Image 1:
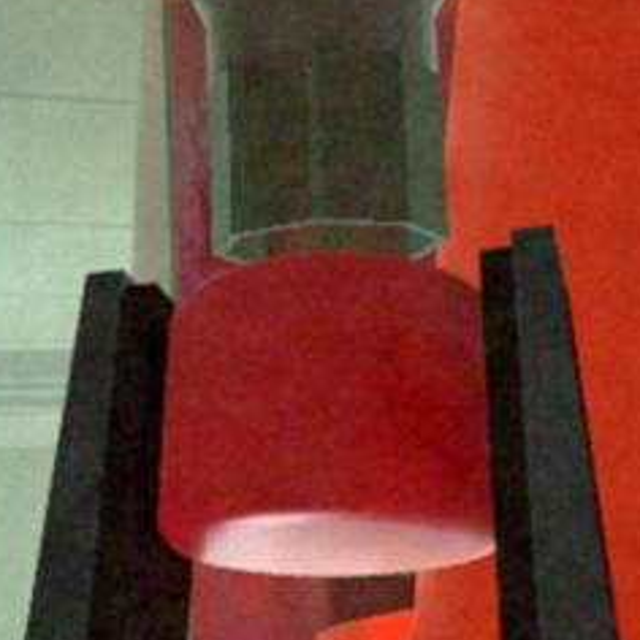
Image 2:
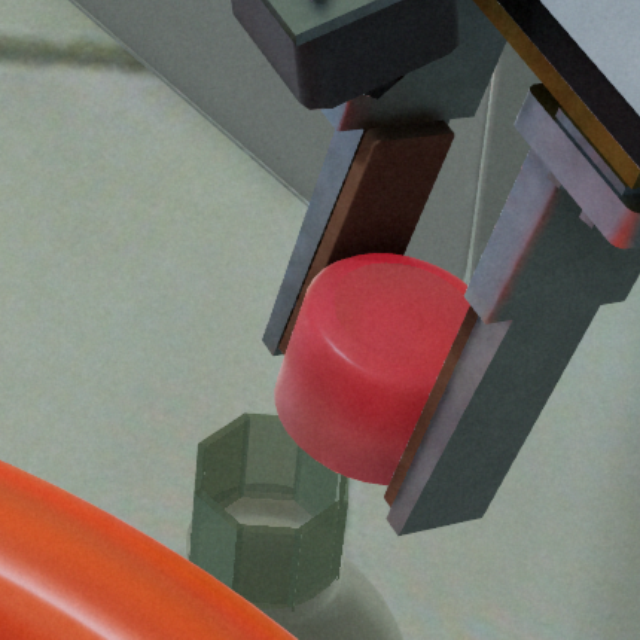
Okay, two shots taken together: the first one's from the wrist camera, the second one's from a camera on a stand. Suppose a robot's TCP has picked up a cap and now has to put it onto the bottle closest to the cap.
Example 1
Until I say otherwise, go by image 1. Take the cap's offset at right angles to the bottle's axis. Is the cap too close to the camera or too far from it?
Too close
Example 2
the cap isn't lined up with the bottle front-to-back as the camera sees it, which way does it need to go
back, away from the camera
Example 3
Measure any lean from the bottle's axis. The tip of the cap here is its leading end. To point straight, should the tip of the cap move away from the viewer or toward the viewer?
toward
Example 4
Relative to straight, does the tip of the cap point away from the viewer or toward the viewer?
away
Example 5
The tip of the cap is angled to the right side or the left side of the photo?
It is angled to the right side.
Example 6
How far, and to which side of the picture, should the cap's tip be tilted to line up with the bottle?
2° to the left
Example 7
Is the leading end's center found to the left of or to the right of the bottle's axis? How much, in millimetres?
Right, 0.3 mm
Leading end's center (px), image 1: (336, 308)
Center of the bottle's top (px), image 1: (330, 247)
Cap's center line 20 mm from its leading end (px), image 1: (336, 518)
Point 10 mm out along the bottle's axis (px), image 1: (334, 338)
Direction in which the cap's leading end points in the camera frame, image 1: [-0.01, -0.89, 0.45]
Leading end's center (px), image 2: (368, 420)
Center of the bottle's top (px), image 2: (272, 473)
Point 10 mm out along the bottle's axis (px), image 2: (276, 432)
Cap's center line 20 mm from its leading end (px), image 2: (402, 329)
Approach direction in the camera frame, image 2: [-0.10, 0.71, 0.70]
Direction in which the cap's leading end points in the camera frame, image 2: [-0.27, 0.75, 0.61]
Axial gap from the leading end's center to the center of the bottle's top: 9.4 mm
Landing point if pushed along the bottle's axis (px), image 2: (363, 459)
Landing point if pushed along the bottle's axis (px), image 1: (332, 214)
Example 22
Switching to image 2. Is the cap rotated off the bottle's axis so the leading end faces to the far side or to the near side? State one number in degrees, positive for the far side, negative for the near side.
-6
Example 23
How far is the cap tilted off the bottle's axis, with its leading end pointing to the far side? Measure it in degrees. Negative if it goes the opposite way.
-6
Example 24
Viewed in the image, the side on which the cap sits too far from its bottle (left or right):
Right
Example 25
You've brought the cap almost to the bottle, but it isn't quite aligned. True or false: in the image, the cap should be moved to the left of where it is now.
True
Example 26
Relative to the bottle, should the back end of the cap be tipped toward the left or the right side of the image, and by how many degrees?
Toward the left side, 10 degrees
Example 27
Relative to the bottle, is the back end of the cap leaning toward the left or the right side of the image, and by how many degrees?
Toward the right side, 10 degrees
